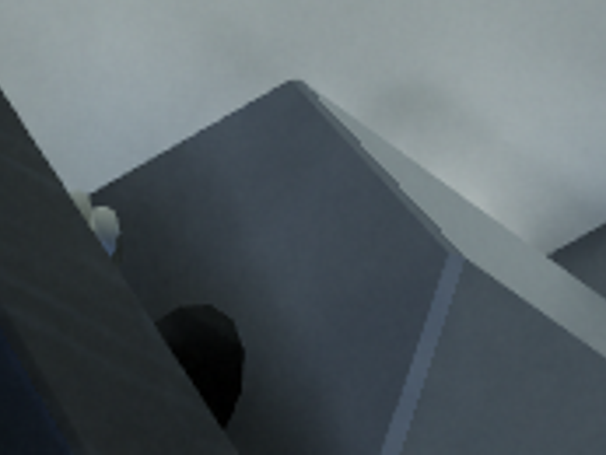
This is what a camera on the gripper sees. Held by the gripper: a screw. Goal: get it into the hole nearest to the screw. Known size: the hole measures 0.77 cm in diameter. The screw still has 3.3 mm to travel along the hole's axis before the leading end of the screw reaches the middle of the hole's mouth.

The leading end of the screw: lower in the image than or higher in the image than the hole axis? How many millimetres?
Higher, 2.7 mm
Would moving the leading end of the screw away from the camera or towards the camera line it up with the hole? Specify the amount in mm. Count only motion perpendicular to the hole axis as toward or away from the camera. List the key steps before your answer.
Leading end at (103, 265), hole at (171, 394)
Gap along the axis ≈ 3.3 mm
Pushed straight in, it lands at (160, 303)
Its miss has a component of 55.7 px away from the camera
Scale that way ≈ 15.76 px/mm
Offset = 55.7 / 15.76 = 3.5 mm
Answer: Towards, 3.5 mm
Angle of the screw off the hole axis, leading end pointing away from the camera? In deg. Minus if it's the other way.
-5
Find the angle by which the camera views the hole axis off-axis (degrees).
53°
